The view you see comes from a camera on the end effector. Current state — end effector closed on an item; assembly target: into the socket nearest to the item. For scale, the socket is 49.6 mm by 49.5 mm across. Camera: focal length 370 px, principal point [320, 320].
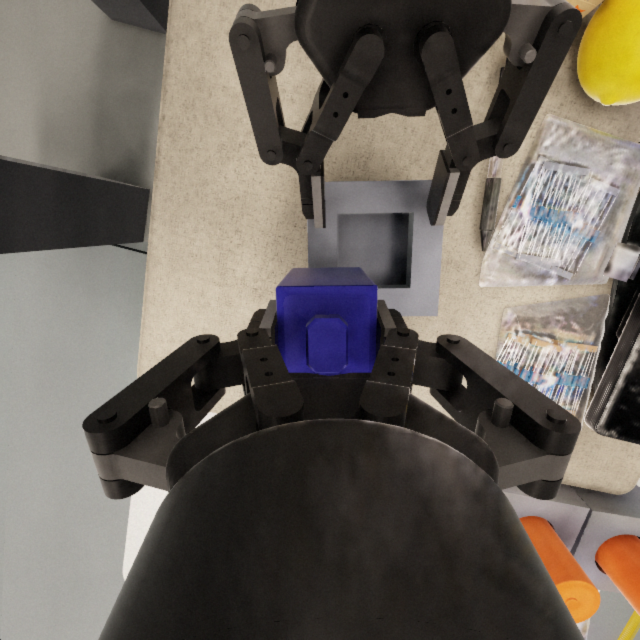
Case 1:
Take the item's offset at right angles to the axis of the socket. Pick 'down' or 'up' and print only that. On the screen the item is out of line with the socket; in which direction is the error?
down
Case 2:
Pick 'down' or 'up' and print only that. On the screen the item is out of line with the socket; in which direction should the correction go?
up
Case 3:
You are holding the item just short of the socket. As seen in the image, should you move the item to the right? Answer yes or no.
Yes
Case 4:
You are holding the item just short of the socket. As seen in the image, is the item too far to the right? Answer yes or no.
No
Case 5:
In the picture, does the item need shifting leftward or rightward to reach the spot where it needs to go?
It needs shifting rightward.
